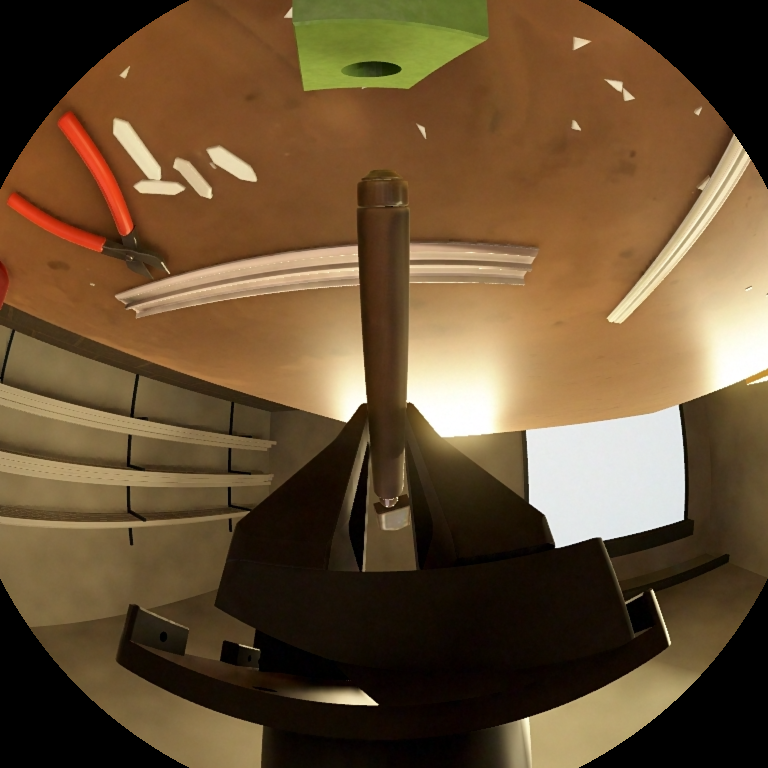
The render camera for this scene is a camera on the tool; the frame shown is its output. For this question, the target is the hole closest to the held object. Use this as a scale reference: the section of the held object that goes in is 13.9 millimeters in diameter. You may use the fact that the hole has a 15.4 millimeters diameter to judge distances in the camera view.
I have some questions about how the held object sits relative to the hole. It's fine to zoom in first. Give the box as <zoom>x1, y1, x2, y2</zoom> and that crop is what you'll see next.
<zoom>190, 30, 520, 360</zoom>
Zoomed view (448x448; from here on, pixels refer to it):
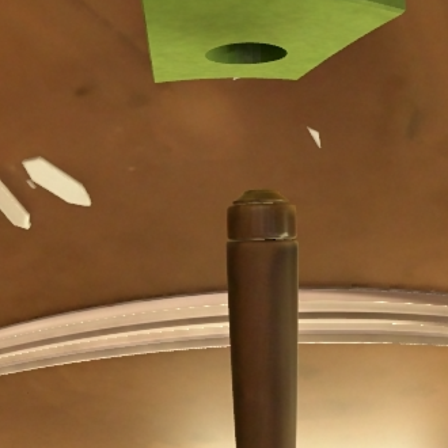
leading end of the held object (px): (260, 190)
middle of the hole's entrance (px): (246, 54)
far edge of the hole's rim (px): (246, 64)
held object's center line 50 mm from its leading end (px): (265, 418)
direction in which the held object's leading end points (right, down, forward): [-0.02, -0.81, -0.58]
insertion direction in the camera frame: [-0.02, -0.74, -0.67]
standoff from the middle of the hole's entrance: 30.4 mm
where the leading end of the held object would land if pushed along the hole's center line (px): (257, 48)
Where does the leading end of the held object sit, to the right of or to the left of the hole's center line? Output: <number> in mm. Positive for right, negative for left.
2.1
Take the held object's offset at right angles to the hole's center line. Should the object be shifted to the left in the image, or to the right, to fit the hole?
It should be shifted to the left.
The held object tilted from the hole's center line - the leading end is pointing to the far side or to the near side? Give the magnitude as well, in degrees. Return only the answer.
far side, 6°
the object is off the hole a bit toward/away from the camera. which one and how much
toward, 3.8 mm
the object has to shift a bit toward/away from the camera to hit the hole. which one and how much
away, 3.8 mm
